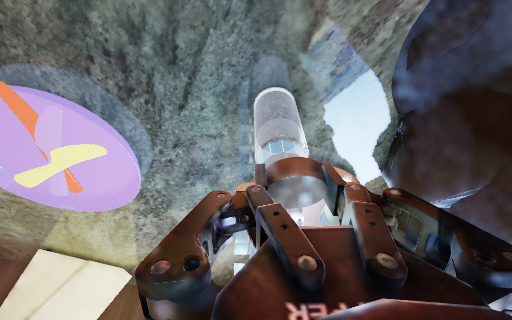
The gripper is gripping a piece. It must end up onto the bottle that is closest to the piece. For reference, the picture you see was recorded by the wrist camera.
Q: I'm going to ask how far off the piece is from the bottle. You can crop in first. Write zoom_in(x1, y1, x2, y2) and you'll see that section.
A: zoom_in(230, 120, 340, 230)
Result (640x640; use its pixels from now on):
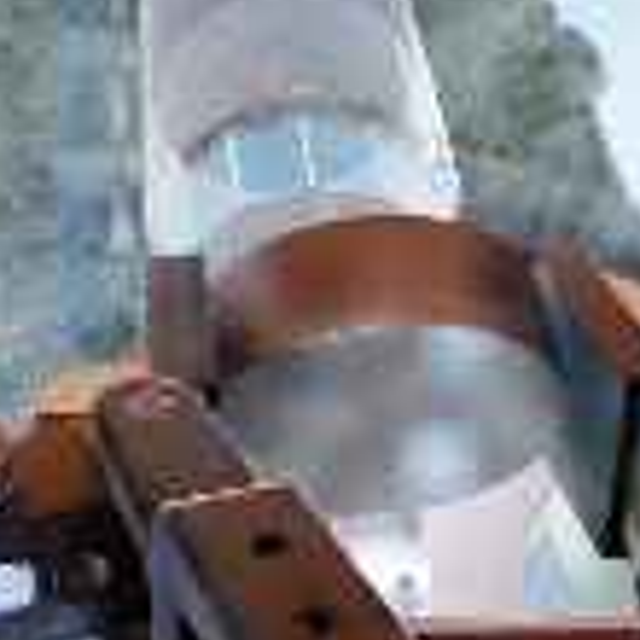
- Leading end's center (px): [364, 322]
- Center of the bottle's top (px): [311, 285]
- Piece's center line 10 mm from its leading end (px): [375, 392]
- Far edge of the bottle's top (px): [327, 375]
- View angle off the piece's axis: 56 degrees
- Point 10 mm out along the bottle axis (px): [319, 345]
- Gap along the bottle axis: 9 mm
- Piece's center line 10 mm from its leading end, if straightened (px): [376, 386]
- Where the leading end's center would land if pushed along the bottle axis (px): [355, 268]

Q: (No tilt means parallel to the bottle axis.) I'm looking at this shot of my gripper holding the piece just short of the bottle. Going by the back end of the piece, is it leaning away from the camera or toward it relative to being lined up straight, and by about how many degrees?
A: Away from the camera, 7°

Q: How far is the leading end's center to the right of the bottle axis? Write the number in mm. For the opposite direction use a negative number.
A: 6

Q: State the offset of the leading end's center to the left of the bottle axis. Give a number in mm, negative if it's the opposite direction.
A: -6

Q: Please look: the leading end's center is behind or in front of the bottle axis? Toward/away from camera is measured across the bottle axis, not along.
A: In front

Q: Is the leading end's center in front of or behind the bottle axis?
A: In front
